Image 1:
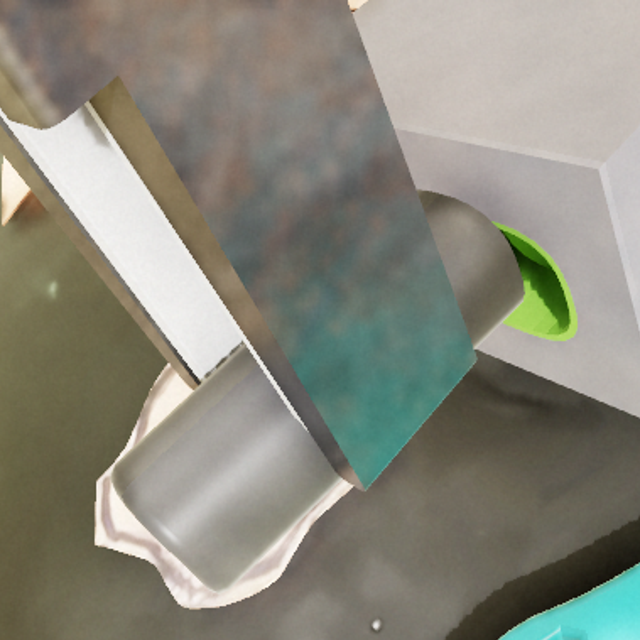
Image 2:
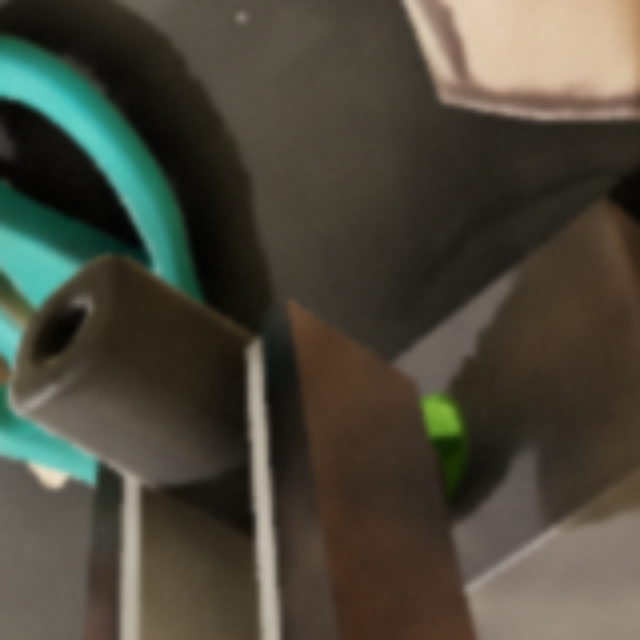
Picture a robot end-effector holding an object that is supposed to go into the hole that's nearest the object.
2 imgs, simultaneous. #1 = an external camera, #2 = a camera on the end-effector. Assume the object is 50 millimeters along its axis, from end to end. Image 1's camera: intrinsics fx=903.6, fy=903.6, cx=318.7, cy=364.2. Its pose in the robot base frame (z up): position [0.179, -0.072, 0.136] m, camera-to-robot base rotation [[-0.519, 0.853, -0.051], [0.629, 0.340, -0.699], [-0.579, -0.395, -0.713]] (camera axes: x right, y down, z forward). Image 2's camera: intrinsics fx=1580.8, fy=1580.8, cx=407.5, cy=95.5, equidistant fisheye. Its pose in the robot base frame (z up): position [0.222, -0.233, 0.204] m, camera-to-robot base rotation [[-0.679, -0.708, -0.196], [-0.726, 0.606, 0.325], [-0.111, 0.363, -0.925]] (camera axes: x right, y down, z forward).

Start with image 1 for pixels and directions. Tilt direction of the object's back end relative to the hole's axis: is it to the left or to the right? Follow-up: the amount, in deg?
1° left
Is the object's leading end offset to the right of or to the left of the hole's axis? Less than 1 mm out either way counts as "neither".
left
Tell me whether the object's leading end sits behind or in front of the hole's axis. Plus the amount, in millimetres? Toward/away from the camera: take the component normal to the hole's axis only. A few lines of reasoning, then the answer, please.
Image 1: leading end at [463, 246], hole at [502, 277]
Image 2: leading end at [387, 517], hole at [400, 477]
Let g be the gap along the axis, d the offset away from image 1's camera, and s the offset to the right in image 1
s ≈ -6.2 mm
In image 1 it looks 0.4 mm out along the axis: 0.88 g + 0.47 d + 0.01 s = 0.4
In image 2 it looks 4.9 mm across the axis (down is positive): -0.98 d + 0.19 s = 4.9
Solving: g = 3.8 mm, d = -6.2 mm
=> 6.2 mm in front
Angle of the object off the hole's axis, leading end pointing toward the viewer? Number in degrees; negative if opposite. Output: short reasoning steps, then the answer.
If it were straight, the object would be seen about 62° from end-on
It's seen about 61° from end-on
Its back end leans 62 - 61 = 1° toward the viewer, so its leading end points away from the viewer
=> -1
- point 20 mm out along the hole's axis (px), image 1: [400, 385]
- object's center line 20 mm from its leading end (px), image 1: [349, 355]
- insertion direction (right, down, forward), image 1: [0.68, -0.68, 0.28]
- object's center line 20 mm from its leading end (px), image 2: [265, 446]
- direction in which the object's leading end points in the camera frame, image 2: [0.67, 0.54, 0.51]
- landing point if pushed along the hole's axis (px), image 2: [409, 530]
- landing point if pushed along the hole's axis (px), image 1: [483, 226]
